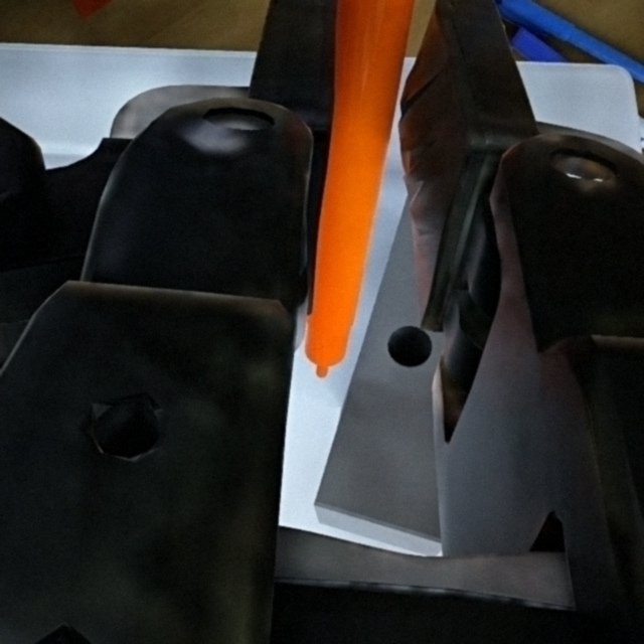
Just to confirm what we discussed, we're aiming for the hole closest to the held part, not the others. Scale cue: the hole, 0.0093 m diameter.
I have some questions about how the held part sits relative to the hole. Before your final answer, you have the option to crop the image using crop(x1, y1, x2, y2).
crop(120, 190, 480, 550)
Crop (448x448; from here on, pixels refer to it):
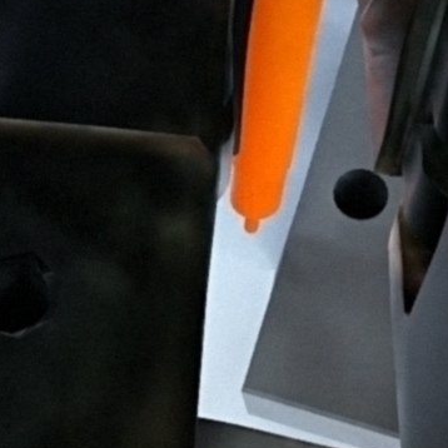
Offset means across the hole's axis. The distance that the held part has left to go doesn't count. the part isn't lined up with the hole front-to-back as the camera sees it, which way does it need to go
back, away from the camera
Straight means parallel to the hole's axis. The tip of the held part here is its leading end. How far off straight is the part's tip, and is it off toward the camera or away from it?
13°, toward the camera
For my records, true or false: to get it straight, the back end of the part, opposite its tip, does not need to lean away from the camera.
True
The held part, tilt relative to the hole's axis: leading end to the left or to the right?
Left
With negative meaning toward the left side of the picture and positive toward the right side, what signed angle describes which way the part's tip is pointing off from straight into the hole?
-6°
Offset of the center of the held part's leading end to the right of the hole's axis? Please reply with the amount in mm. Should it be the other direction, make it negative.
-18.1
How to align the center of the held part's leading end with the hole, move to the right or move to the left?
Right
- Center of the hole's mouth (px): (360, 194)
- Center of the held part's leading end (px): (250, 230)
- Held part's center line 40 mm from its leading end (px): (274, 65)
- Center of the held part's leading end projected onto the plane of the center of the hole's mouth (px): (251, 234)
